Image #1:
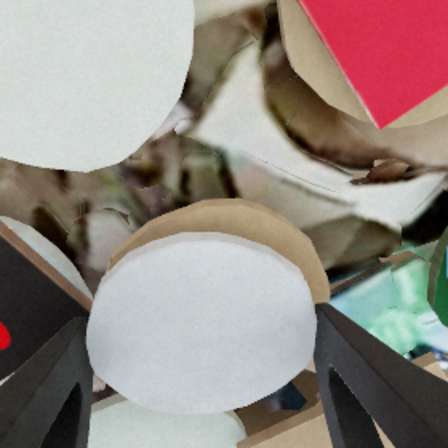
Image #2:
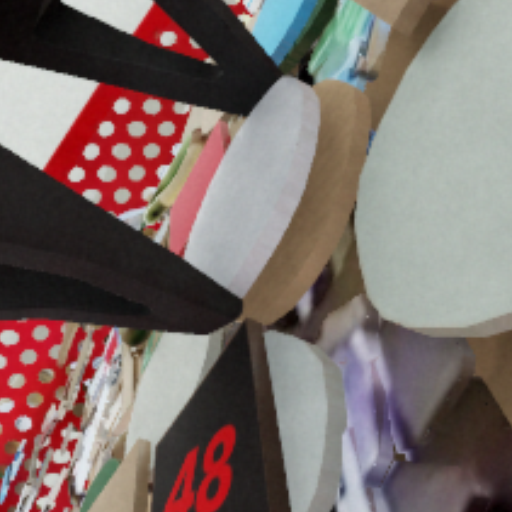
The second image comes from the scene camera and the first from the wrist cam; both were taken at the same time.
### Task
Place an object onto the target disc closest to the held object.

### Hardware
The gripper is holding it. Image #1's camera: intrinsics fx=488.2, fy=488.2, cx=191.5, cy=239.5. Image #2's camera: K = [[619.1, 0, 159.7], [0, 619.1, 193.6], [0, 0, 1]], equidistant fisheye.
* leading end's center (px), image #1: [201, 330]
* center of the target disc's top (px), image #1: [213, 310]
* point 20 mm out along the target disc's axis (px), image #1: [220, 369]
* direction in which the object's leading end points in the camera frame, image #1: [-0.05, -0.52, 0.85]
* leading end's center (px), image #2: [252, 197]
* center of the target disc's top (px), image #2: [279, 197]
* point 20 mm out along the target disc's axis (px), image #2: [197, 159]
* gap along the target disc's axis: 6.3 mm
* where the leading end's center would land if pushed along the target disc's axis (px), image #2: [278, 209]
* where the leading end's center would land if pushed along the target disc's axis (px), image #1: [200, 313]

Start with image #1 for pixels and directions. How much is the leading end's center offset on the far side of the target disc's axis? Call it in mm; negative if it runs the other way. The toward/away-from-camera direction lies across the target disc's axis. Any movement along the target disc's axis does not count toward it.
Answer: 0.5

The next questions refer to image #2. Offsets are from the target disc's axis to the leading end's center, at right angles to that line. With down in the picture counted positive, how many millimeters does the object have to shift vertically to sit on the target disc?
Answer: -2.3 mm
